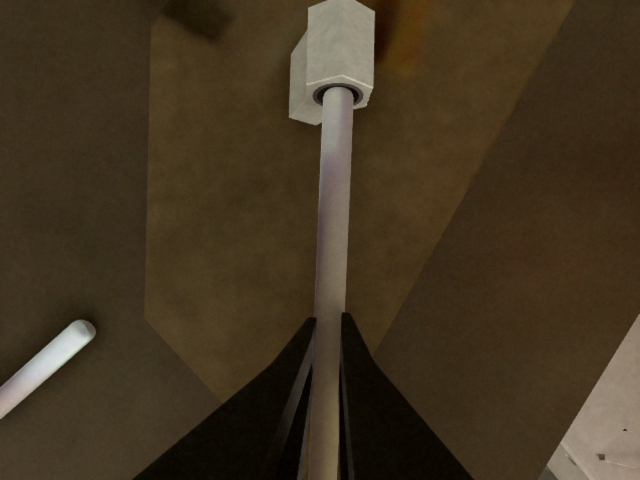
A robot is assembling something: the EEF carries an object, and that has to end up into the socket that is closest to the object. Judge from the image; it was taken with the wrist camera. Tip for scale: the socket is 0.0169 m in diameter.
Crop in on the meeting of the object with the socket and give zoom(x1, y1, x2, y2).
zoom(250, 10, 430, 190)
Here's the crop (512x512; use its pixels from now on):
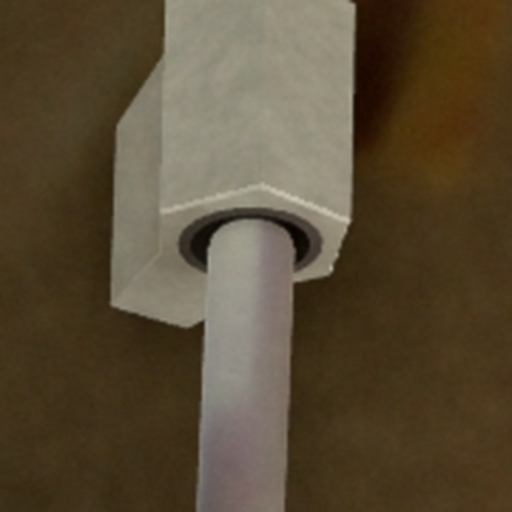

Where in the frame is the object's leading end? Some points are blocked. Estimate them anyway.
x=251, y=238

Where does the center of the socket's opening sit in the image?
x=249, y=247

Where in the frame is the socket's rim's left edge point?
x=189, y=246

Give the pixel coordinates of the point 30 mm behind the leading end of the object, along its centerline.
x=243, y=446

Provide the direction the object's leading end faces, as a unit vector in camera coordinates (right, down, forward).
[0.05, -0.99, 0.14]

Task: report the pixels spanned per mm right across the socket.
7.1

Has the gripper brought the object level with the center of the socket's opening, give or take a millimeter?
Yes

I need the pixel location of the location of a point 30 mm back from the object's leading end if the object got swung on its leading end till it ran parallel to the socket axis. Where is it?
x=246, y=452

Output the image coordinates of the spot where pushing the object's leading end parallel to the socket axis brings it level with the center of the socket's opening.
x=251, y=235

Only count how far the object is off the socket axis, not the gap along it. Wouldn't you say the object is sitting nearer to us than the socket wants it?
Yes

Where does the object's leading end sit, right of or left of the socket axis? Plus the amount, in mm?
Right, 0.2 mm

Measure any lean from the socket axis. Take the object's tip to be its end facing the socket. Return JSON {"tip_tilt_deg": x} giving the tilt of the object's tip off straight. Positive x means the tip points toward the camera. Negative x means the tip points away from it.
{"tip_tilt_deg": -4.6}

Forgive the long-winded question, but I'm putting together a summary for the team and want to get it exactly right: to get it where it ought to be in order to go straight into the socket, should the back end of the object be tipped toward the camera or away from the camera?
Away

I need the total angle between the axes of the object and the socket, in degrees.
4.7 deg
